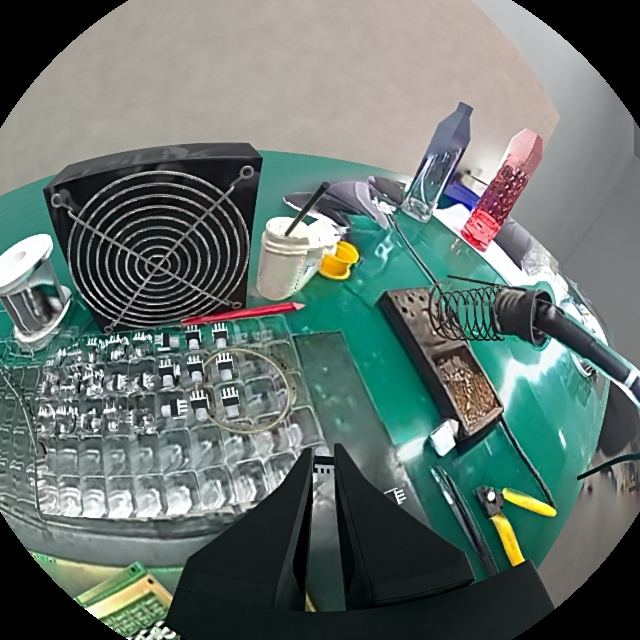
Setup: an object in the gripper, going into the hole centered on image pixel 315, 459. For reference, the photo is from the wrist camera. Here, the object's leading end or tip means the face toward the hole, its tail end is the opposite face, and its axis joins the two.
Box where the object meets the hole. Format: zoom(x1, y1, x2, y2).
zoom(240, 390, 370, 520)
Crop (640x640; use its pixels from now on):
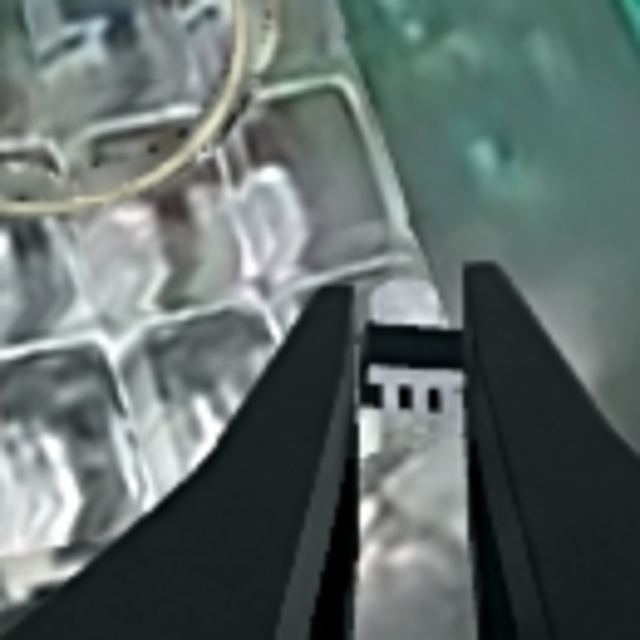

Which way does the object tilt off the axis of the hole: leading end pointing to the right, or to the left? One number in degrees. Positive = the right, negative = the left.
1.4

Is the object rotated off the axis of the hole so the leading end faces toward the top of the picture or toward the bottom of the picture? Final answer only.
down

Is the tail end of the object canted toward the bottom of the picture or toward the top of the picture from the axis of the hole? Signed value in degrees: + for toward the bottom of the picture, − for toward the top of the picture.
-16.0

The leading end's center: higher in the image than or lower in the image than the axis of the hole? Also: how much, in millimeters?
8.9 mm lower

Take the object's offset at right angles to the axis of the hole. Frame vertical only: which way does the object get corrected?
Toward the top
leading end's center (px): (395, 388)
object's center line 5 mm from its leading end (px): (407, 367)
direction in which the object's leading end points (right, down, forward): [-0.22, 0.82, 0.53]
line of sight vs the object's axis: 27.0°
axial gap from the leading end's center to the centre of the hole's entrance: 26.3 mm
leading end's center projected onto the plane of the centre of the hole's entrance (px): (336, 415)
